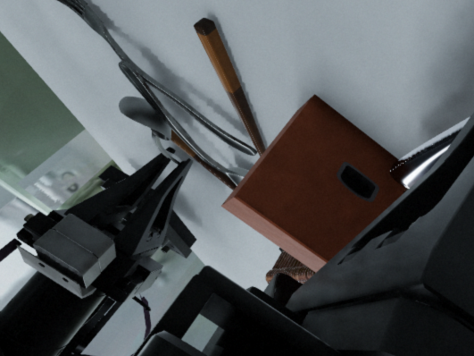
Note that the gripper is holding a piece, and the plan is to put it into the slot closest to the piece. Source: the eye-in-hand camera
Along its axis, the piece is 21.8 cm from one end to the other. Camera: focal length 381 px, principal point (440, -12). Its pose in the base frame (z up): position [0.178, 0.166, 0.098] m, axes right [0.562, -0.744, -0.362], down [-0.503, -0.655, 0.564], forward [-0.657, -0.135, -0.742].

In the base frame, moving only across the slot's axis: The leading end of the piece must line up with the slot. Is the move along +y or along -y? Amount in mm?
9 mm +y

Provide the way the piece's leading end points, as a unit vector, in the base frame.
[-0.99, -0.10, 0.07]
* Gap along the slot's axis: 30 mm

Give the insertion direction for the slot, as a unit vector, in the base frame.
[-1.00, 0.00, 0.00]
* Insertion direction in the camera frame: [-0.56, 0.50, 0.66]

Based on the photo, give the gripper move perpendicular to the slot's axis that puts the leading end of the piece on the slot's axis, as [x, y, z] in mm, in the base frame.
[0.0, 8.9, 1.1]

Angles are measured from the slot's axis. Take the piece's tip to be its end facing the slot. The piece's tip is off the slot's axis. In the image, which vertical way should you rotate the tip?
Up

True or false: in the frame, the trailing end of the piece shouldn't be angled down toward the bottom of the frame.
False
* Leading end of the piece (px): (399, 180)
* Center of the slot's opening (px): (357, 182)

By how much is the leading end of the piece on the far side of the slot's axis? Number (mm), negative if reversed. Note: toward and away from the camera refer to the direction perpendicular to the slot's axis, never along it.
7
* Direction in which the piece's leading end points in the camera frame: [-0.51, 0.60, 0.62]
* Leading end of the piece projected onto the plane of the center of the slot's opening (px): (371, 190)
